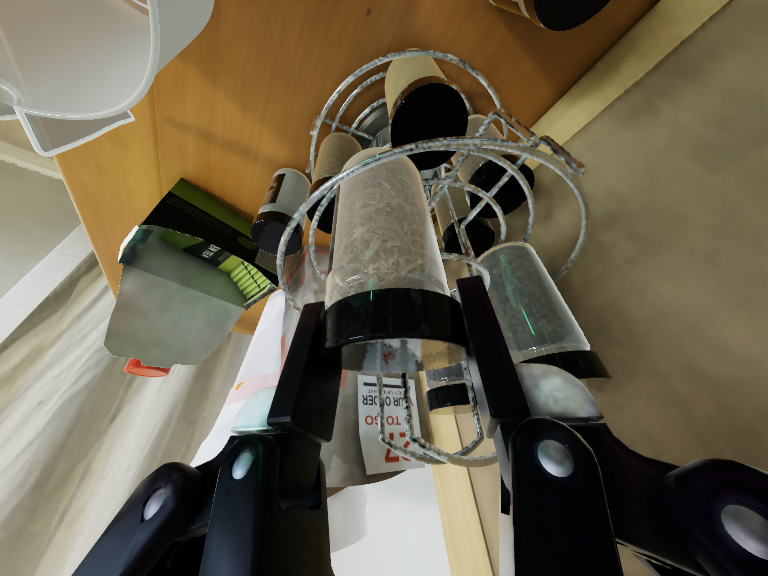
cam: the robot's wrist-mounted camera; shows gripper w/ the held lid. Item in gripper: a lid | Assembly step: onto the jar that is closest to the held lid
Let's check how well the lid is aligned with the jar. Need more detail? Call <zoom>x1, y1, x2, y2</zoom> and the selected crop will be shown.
<zoom>250, 170, 490, 410</zoom>
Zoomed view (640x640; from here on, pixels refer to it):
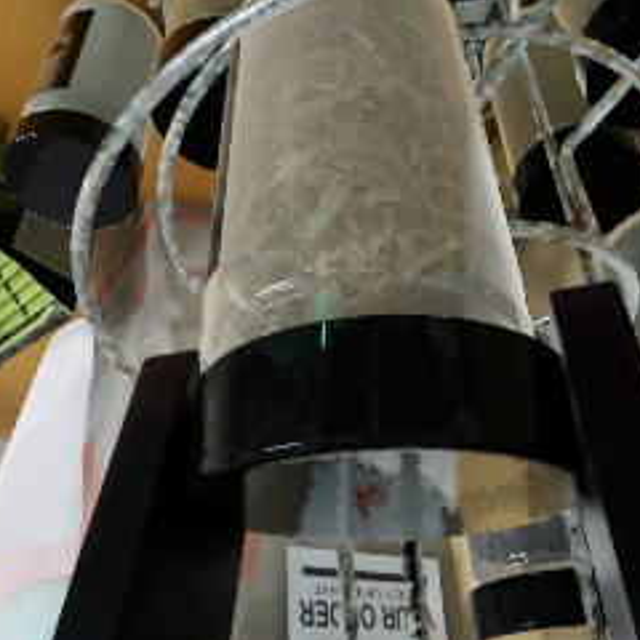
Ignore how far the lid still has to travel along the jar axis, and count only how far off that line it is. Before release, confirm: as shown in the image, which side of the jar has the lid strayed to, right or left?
Right
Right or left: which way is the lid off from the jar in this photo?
It's off to the right.
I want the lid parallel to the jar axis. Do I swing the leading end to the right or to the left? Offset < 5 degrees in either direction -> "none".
none
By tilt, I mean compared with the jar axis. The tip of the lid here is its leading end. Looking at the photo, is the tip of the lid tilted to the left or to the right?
To the right.
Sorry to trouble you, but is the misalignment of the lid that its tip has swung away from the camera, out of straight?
No
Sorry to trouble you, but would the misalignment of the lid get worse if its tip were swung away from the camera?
No
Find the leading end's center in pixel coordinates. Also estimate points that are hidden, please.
[383, 402]
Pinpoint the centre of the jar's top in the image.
[368, 378]
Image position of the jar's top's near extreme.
[358, 274]
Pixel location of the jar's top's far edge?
[375, 445]
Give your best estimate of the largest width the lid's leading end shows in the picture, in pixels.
376
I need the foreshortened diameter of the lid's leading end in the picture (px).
144
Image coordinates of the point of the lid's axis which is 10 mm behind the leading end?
[387, 483]
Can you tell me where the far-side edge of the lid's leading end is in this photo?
[387, 456]
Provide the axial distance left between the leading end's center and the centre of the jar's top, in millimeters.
3.5
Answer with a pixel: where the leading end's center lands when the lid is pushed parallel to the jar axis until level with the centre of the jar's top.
[381, 378]
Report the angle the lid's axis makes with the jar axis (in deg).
6.1
